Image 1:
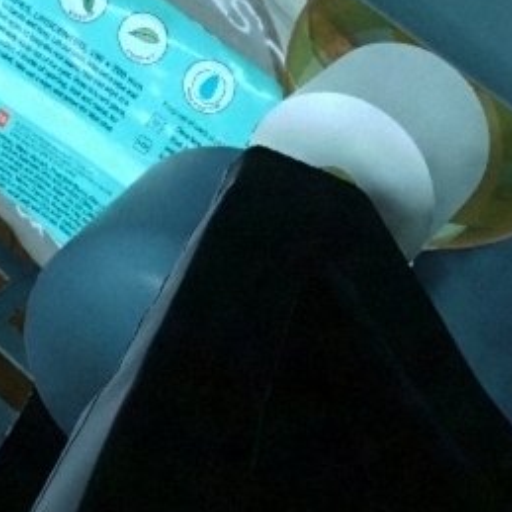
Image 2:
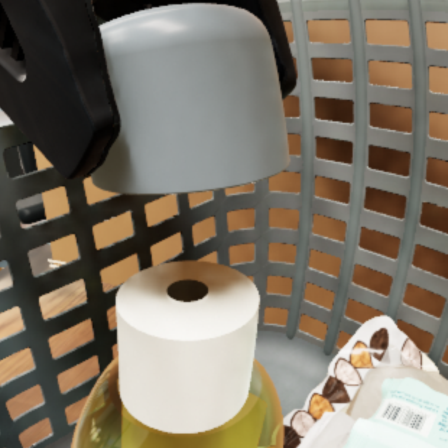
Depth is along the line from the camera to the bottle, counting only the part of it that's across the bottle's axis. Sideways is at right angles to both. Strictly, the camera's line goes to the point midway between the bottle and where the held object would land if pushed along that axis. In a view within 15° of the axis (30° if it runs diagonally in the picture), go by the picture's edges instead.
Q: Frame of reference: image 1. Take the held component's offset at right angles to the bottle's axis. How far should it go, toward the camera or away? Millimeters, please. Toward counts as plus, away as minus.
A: +1.7 mm

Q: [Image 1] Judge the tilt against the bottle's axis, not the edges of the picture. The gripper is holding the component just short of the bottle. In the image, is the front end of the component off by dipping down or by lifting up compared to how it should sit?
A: up
